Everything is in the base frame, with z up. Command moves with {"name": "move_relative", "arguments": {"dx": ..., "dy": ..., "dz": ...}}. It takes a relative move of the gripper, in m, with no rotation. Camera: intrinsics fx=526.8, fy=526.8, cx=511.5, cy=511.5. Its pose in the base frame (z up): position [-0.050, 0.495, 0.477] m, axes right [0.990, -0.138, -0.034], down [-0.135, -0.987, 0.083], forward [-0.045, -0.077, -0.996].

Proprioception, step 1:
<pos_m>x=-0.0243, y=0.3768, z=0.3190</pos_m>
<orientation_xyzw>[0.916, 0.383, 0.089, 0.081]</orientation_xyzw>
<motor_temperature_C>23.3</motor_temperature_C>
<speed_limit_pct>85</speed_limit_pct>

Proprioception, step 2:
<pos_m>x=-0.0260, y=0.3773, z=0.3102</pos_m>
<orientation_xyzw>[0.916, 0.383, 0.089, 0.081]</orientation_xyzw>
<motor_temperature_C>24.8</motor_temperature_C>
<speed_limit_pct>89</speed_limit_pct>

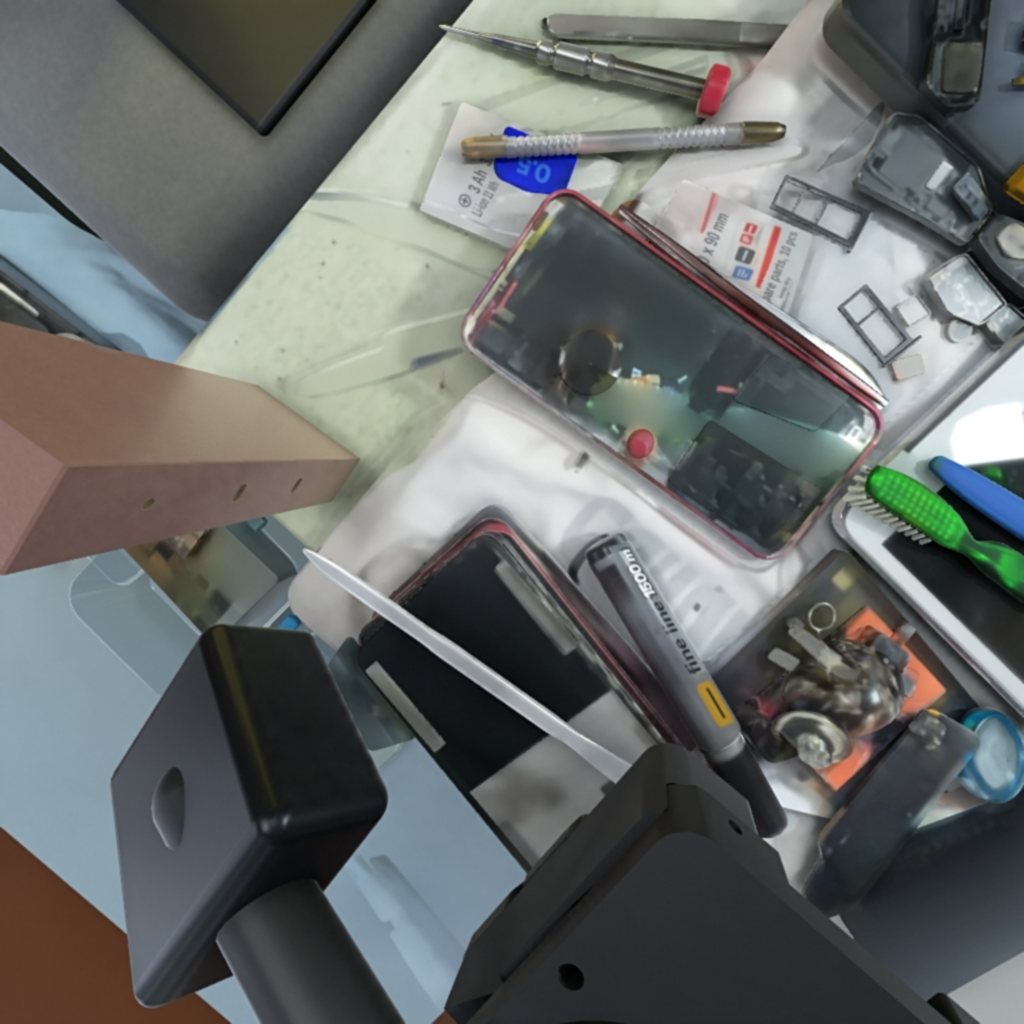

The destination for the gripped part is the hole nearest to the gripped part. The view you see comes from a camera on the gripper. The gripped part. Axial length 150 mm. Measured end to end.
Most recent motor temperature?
24.8 C

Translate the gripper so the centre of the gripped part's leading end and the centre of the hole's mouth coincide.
{"name": "move_relative", "arguments": {"dx": -0.0171, "dy": 0.0200, "dz": -0.0010}}
